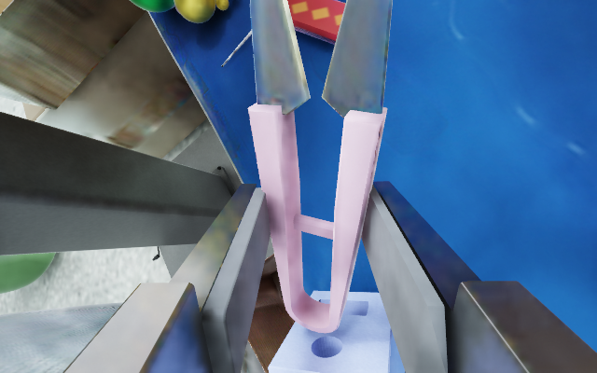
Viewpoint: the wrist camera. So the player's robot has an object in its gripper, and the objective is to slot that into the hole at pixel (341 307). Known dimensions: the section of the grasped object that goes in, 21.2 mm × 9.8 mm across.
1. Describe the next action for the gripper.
Swing the object's rear end 6 deg left and 28 deg farther from the camera, pivoting on its leading end. Turn it 5 deg counterclockwise, as seen from its rear end. Shift the object 10.6 mm right and 17.7 mm farther from the camera. Then slide it straight in.

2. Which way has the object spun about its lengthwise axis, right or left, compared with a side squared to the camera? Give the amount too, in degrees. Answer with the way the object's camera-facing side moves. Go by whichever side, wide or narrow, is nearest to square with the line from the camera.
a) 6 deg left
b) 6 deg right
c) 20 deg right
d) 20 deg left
d

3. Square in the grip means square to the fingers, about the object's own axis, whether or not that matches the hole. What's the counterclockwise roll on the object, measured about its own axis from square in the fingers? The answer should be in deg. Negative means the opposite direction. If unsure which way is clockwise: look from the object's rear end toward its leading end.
-22
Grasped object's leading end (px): (315, 318)
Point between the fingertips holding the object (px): (314, 210)
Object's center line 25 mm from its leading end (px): (315, 272)
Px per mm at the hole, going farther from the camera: 1.3
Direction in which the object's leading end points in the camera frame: [0.03, 0.83, 0.56]
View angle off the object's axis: 31 deg
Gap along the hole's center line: 7.0 mm
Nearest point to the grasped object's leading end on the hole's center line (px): (339, 291)
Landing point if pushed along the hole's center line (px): (318, 336)
